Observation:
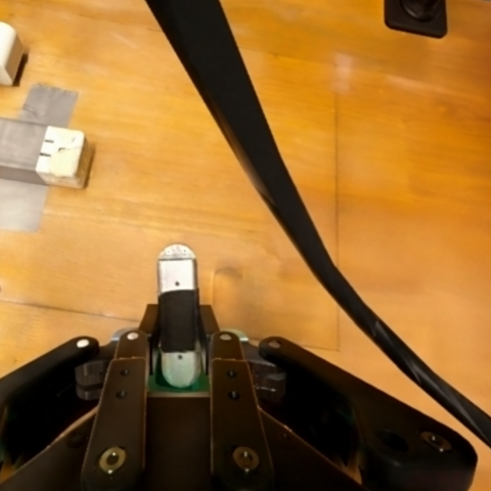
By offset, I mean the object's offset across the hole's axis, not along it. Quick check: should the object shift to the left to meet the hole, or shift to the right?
It should shift to the left.
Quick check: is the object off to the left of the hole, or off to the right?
It's off to the right.
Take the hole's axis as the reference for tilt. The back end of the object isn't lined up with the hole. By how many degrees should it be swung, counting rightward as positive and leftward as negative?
+13.8°
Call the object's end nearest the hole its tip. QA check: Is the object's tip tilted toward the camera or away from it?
The tip is tilted 10.7° toward the camera.
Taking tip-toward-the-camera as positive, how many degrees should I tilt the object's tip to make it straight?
-10.7 degrees
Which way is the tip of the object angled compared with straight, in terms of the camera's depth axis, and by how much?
Toward the camera, 10.7°
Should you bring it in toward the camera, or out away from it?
Out away from it
